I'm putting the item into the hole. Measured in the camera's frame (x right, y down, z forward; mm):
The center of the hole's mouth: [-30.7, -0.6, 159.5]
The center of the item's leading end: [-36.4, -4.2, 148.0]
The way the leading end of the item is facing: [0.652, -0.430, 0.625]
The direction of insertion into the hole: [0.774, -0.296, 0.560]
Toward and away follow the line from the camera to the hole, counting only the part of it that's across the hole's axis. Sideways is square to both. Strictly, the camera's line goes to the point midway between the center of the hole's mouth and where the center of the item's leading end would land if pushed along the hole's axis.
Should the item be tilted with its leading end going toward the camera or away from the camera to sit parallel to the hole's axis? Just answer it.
Toward

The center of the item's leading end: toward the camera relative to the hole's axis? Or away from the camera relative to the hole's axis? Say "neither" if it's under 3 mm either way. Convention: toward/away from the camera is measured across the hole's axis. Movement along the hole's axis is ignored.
Toward

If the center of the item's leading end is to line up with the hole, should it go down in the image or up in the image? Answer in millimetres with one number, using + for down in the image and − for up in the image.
+6

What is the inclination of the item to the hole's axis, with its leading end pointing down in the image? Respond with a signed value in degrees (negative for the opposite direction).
-9
